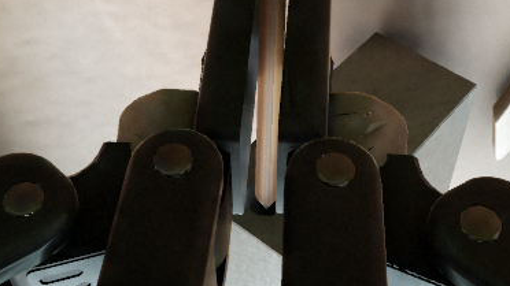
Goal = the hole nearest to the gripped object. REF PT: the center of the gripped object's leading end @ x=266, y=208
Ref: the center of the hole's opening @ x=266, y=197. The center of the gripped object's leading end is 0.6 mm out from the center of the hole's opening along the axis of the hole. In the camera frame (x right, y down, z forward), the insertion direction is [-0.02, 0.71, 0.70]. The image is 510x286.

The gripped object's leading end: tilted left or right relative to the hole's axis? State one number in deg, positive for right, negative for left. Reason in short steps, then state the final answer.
Leading end at x=266, y=208
30 mm back along its center line: x=269, y=99
If it were straight, that would be at x=268, y=110
The difference has a component of 0.6 px right
At about 5.47 px/mm, that's 0.6 / 5.47 = 0.1 mm
Its back end leans asin(0.1 / 30) = 0° that way
So: 0
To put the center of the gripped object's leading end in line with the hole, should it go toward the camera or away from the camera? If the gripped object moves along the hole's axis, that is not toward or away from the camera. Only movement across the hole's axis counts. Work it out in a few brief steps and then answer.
Leading end at x=266, y=208, hole at x=266, y=197
Gap along the axis ≈ 0.6 mm
Pushed straight in, it lands at x=266, y=210
Its miss has a component of 13.2 px toward the camera
Scale that way ≈ 3.89 px/mm
Offset = 13.2 / 3.89 = 3.4 mm
So: away
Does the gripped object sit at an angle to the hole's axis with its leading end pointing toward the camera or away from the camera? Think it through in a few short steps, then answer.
If it were straight, the gripped object would be seen about 36° from end-on
It's seen about 42° from end-on
Its back end leans 42 - 36 = 6° away from the camera, so its leading end points toward the camera
So: toward
